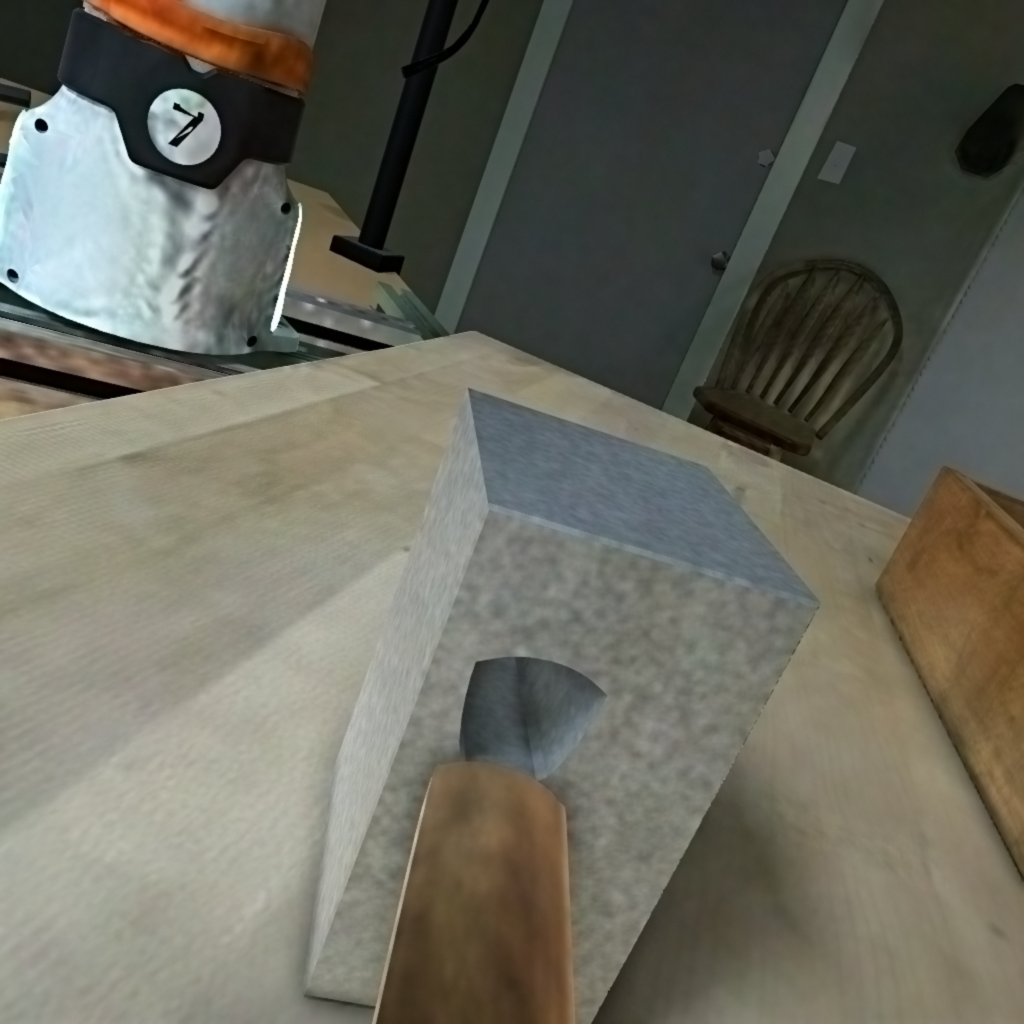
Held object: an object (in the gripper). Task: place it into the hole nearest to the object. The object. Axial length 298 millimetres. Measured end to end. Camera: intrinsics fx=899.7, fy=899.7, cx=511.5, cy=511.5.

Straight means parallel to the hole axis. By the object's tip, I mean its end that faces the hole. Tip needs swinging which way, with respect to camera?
Toward the camera.
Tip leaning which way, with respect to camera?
Away from the camera.
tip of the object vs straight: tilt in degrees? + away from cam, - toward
+2°
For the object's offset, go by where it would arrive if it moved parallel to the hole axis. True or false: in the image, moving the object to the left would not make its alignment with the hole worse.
False
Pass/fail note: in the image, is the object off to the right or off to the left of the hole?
Off to the left
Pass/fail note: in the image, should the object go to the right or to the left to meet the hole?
To the right
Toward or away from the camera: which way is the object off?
Away from the camera
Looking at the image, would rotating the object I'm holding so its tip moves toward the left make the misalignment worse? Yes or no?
No
